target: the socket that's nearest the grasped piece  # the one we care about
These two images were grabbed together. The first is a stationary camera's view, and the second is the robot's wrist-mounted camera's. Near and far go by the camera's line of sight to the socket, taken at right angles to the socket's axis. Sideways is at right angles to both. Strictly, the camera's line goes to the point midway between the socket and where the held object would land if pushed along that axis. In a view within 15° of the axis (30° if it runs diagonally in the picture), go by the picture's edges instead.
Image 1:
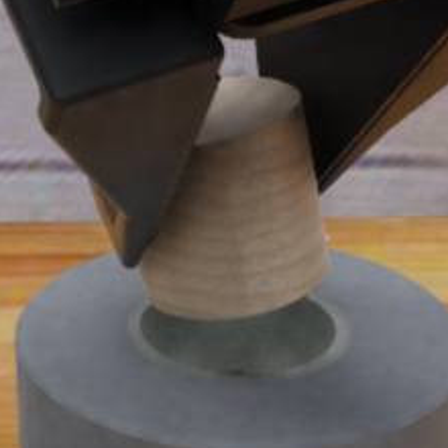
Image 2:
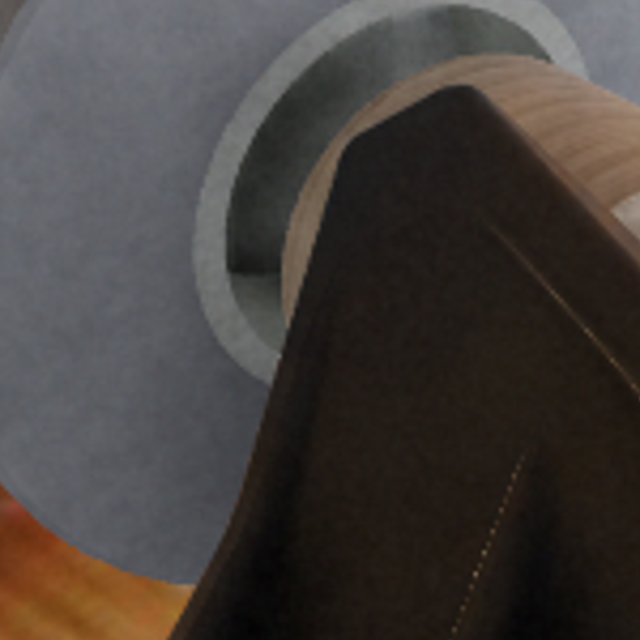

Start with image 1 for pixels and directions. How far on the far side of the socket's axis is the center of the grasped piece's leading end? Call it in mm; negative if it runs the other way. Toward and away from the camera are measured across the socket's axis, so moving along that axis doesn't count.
-0.4
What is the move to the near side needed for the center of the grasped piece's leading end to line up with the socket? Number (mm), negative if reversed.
-0.4
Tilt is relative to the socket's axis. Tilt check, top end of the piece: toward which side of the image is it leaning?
Left
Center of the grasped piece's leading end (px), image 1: (236, 274)
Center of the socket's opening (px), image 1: (236, 325)
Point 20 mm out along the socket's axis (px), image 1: (237, 212)
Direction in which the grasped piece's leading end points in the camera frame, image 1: [0.21, 0.95, 0.24]
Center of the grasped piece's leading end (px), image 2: (469, 247)
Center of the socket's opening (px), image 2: (409, 194)
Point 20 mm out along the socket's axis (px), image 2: (558, 312)
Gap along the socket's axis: 9.2 mm
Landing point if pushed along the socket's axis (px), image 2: (404, 196)
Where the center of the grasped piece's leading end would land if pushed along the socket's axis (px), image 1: (235, 326)
